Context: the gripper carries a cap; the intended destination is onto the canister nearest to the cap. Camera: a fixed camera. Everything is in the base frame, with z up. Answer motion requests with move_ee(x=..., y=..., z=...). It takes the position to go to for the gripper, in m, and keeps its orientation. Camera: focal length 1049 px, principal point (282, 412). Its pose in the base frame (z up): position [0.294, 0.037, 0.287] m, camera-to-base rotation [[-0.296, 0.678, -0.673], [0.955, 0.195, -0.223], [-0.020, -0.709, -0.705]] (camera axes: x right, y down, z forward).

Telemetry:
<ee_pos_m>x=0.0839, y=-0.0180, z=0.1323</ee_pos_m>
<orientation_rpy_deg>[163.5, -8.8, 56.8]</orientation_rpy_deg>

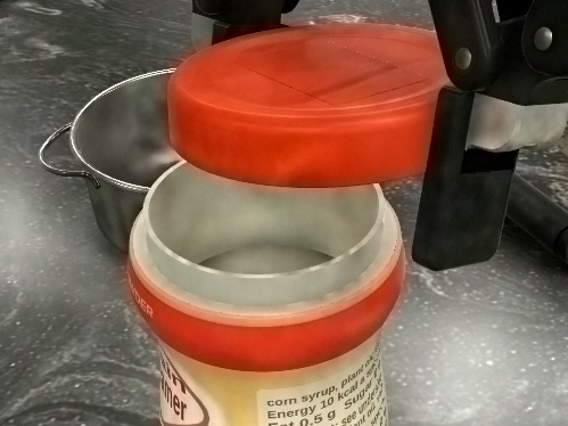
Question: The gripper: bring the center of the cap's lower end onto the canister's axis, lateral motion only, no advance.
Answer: move_ee(x=0.0748, y=-0.0381, z=0.1323)

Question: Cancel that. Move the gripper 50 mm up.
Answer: move_ee(x=0.0839, y=-0.0180, z=0.1823)
